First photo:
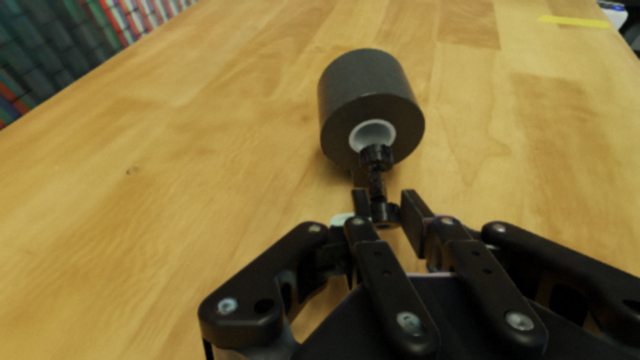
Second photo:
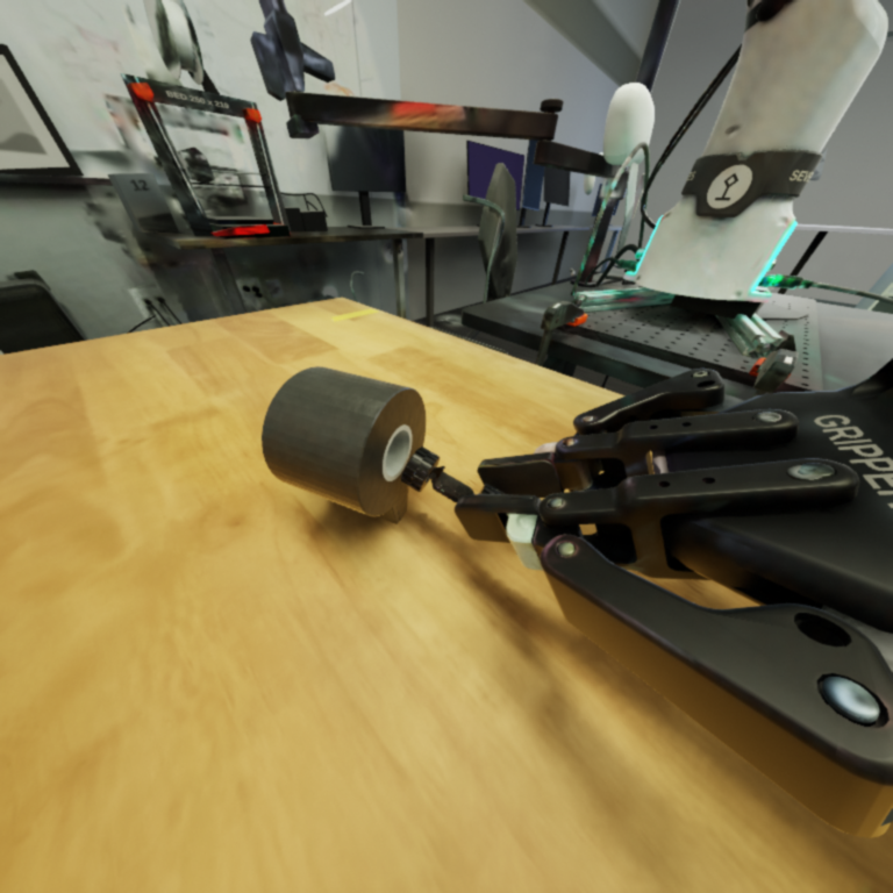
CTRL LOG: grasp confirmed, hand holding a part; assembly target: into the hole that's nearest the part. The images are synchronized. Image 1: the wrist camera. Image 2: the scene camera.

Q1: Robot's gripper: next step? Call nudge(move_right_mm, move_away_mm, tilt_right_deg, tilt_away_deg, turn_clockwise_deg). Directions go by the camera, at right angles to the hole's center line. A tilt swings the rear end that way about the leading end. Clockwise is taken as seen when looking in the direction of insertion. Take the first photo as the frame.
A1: nudge(0.1, -6.6, 7, -14, 0)
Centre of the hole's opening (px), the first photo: (372, 138)
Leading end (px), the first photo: (375, 151)
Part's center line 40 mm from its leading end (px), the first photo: (381, 212)
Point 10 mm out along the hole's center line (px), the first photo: (374, 149)
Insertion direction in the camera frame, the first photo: [-0.05, -0.76, 0.64]
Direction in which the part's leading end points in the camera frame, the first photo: [-0.01, -0.91, 0.42]
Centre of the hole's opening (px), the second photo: (398, 453)
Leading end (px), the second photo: (411, 463)
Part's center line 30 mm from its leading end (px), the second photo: (462, 493)
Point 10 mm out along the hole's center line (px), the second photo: (416, 458)
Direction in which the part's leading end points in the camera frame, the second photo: [-0.87, -0.49, 0.12]
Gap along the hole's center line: 6.0 mm
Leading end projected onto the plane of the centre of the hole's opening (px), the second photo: (401, 460)
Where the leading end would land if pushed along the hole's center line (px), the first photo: (373, 145)
